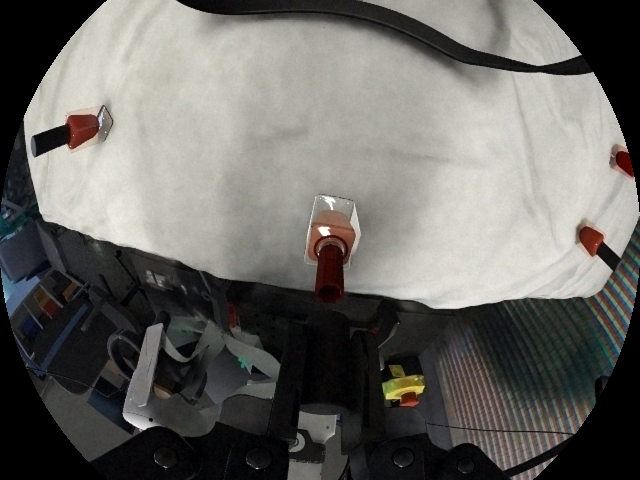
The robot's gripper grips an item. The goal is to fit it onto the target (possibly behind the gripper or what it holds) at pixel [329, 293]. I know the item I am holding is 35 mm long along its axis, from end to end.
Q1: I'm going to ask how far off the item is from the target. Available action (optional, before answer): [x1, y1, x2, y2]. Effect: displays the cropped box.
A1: [200, 180, 430, 410]
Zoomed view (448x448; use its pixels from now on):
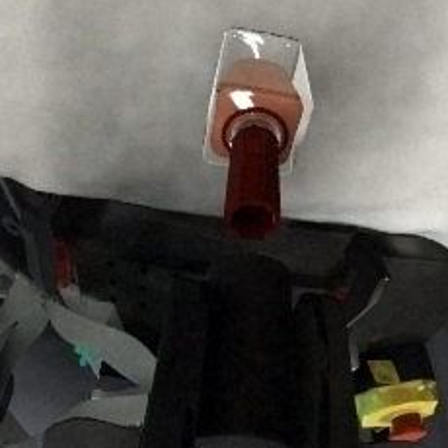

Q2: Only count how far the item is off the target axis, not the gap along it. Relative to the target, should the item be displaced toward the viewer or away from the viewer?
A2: Toward the viewer

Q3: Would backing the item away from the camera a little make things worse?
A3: Yes

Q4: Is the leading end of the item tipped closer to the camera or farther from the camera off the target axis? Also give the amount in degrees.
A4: 1 degree closer

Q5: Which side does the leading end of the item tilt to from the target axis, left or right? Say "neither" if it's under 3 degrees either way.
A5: neither
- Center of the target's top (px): x=252, y=221
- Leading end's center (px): x=249, y=278
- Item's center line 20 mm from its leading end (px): x=243, y=369
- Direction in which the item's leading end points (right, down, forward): [0.07, -0.54, 0.84]
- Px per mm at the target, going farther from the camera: 3.3
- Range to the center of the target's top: 9.2 cm
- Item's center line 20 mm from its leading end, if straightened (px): x=245, y=368
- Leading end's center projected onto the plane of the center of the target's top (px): x=251, y=235
